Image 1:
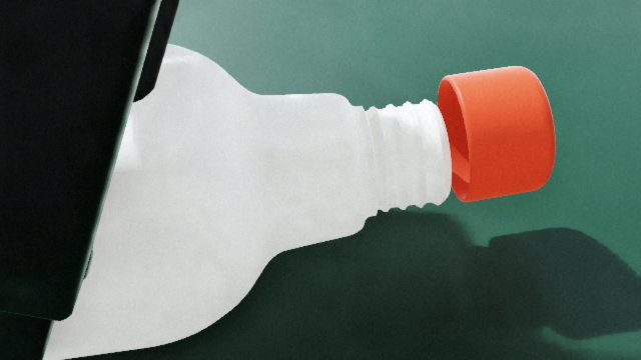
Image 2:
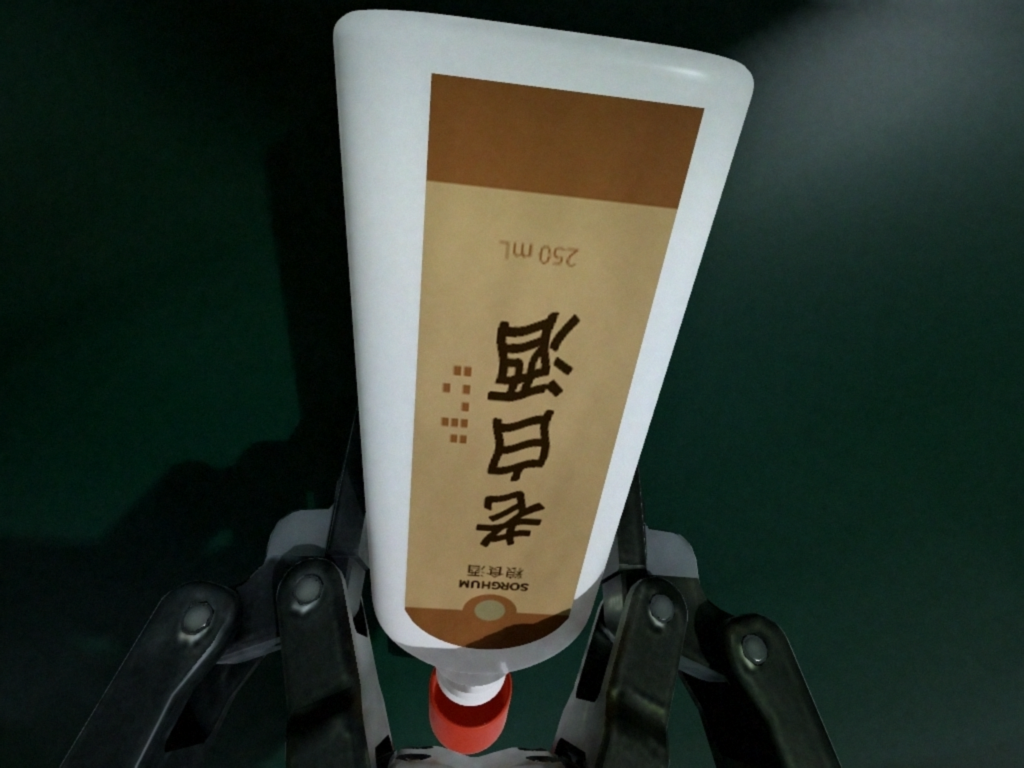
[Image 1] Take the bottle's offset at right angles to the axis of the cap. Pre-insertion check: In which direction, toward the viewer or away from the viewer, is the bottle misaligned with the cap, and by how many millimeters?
Away from the viewer, 1.1 mm
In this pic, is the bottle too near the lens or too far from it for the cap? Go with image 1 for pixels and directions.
Too far
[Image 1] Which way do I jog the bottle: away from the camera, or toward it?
toward
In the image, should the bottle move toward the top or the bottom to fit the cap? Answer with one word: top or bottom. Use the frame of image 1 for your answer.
top
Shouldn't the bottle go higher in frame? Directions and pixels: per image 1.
Yes
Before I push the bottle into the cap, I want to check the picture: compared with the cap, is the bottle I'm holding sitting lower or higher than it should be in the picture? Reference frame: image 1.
lower
